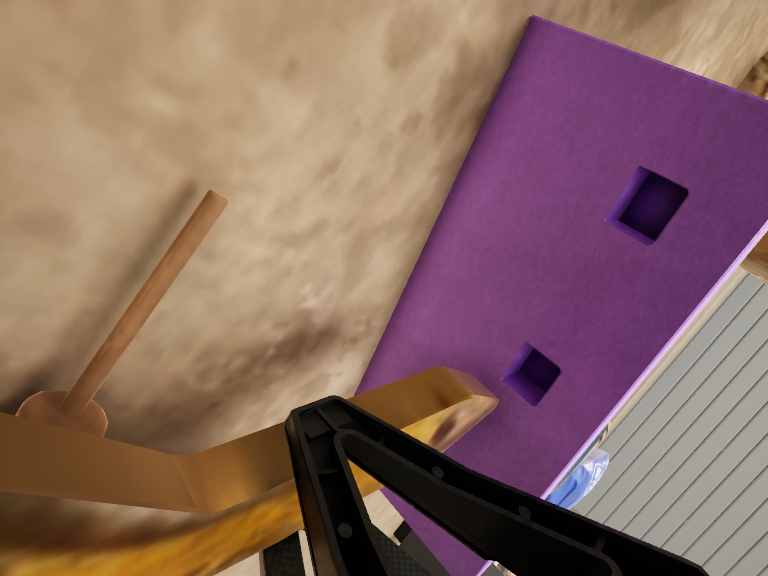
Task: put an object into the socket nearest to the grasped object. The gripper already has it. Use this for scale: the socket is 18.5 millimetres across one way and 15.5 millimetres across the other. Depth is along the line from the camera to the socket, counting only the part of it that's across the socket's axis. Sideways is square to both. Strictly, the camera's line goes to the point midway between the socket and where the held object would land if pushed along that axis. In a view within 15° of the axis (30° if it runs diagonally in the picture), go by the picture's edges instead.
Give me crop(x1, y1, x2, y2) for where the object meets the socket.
crop(370, 280, 580, 490)
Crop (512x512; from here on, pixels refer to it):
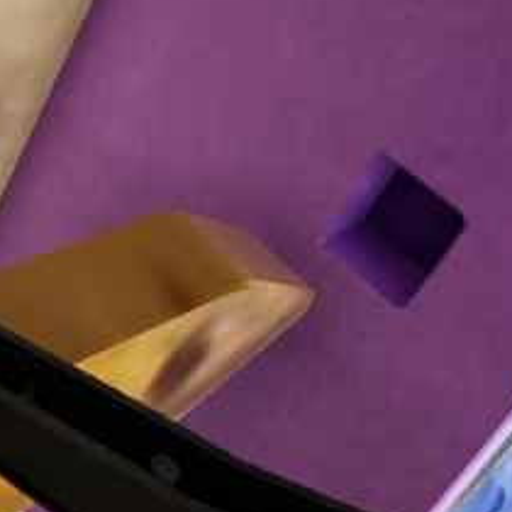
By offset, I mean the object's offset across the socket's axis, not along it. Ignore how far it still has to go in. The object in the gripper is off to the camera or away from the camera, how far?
Away from the camera, 10.7 mm.
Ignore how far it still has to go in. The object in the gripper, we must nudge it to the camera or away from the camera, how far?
To the camera, 10.7 mm.
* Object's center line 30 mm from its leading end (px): (141, 331)
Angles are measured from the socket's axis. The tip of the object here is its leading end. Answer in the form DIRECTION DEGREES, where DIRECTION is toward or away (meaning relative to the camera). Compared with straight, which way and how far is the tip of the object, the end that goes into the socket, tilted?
toward 5
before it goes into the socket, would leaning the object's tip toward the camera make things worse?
yes
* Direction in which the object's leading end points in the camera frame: [0.73, -0.13, 0.67]
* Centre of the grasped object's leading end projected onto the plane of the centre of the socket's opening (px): (326, 243)
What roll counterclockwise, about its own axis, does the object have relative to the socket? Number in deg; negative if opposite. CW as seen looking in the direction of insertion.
1
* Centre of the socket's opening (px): (391, 231)
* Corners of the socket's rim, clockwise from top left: (380, 149), (469, 219), (402, 313), (320, 242)
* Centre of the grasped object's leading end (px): (281, 267)
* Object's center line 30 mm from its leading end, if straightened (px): (158, 331)
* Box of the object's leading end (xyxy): [242, 226, 322, 308]
